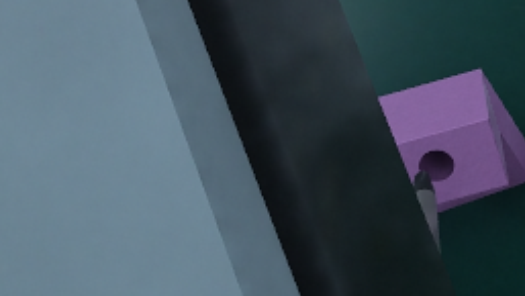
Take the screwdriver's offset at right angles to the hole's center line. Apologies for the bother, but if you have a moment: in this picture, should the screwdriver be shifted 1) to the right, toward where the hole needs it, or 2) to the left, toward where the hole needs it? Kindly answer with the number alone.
1

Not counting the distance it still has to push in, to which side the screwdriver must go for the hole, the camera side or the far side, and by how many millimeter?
To the far side, 10 mm.

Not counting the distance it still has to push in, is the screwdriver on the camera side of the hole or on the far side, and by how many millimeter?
On the camera side, 10 mm.

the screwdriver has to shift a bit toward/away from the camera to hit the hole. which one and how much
away, 10 mm

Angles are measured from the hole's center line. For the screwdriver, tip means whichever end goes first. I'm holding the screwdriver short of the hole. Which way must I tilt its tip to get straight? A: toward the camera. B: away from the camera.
A

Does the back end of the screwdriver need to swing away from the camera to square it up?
Yes

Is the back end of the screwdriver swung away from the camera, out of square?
No
